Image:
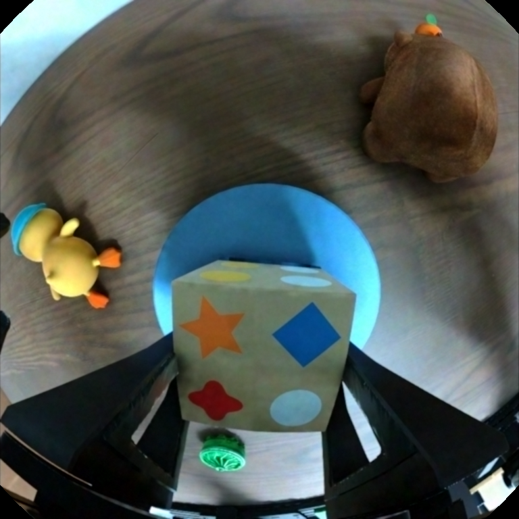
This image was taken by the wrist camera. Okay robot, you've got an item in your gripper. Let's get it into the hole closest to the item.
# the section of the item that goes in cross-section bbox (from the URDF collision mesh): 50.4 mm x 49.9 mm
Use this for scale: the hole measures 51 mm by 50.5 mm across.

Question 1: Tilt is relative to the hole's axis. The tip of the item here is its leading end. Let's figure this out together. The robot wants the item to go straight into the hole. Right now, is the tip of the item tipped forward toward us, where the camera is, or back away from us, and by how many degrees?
Back away from us, 6 degrees.
